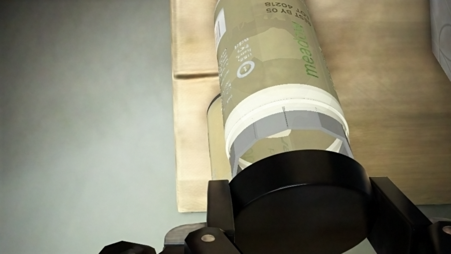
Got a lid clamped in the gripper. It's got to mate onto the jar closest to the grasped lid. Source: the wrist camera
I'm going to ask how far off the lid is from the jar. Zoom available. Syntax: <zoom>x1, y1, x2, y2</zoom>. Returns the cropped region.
<zoom>190, 34, 410, 254</zoom>
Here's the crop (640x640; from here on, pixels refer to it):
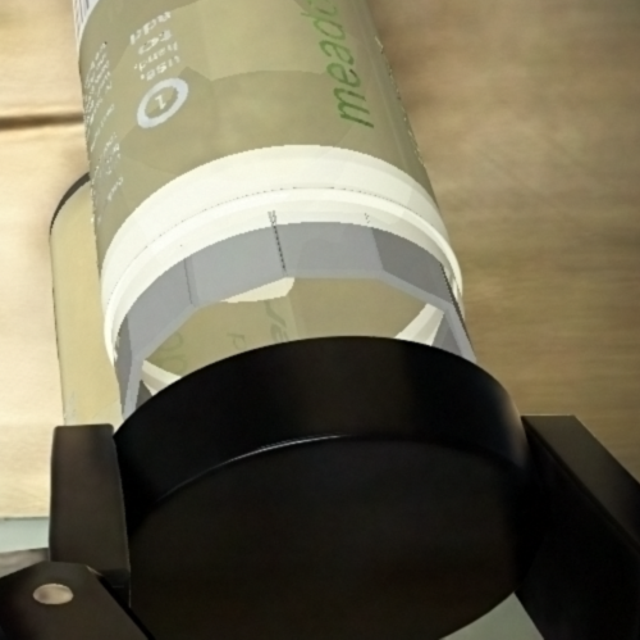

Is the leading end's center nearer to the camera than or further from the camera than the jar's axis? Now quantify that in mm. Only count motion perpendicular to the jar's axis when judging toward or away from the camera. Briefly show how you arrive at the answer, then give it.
Leading end at [307, 472], jar at [297, 390]
Gap along the axis ≈ 13.0 mm
Pushed straight on, it lands at [289, 387]
Its miss has a component of 4.7 px nearer to the camera
Scale that way ≈ 4.94 px/mm
Offset = 4.7 / 4.94 = 1.0 mm
=> 1.0 mm nearer

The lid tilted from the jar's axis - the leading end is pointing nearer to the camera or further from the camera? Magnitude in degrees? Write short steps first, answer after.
Leading end at [307, 472]
10 mm back along its center line: [322, 545]
If it were straight, that would be at [322, 544]
The difference has a component of 0.4 px further from the camera
At about 4.74 px/mm, that's 0.4 / 4.74 = 0.1 mm
Its tail end leans asin(0.1 / 10) = 1° that way, so its leading end points nearer to the camera
=> 1 deg nearer

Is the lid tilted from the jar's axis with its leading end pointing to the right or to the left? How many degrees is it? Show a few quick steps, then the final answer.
Leading end at [307, 472]
10 mm back along its center line: [322, 545]
If it were straight, that would be at [322, 544]
The difference has a component of 0.6 px to the left
At about 8.84 px/mm, that's 0.6 / 8.84 = 0.1 mm
Its tail end leans asin(0.1 / 10) = 1° that way, so its leading end points to the right
=> 1 deg right

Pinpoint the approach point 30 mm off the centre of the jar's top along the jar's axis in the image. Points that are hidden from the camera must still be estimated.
[344, 600]

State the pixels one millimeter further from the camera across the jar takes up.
4.9

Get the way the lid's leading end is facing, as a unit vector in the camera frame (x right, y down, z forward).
[-0.07, -0.72, 0.69]
